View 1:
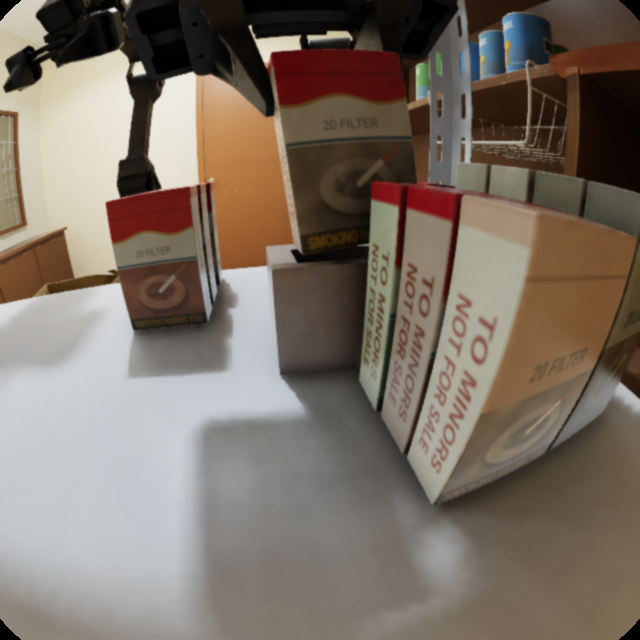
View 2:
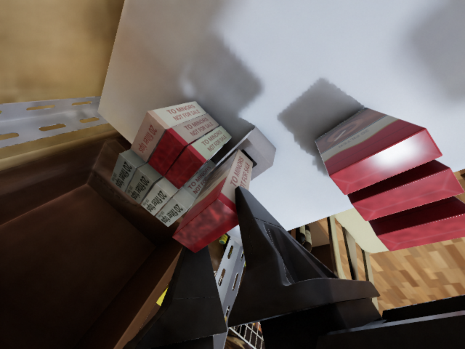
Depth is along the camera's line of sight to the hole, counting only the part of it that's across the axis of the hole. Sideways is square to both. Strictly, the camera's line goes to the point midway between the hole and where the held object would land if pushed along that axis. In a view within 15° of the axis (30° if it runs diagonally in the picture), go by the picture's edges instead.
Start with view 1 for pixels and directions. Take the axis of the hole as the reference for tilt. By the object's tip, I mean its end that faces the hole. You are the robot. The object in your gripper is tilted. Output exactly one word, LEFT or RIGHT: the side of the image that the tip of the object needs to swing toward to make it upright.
LEFT

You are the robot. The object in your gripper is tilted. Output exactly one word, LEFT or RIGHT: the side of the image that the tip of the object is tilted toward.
RIGHT

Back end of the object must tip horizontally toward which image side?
Right

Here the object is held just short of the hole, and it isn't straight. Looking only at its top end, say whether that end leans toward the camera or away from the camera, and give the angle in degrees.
Away from the camera, 2°

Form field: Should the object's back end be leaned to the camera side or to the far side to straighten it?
The back end should be leaned 2° to the camera side.

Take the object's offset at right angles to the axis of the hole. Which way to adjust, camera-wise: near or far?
Far.

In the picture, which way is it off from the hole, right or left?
right

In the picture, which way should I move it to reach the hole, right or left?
left
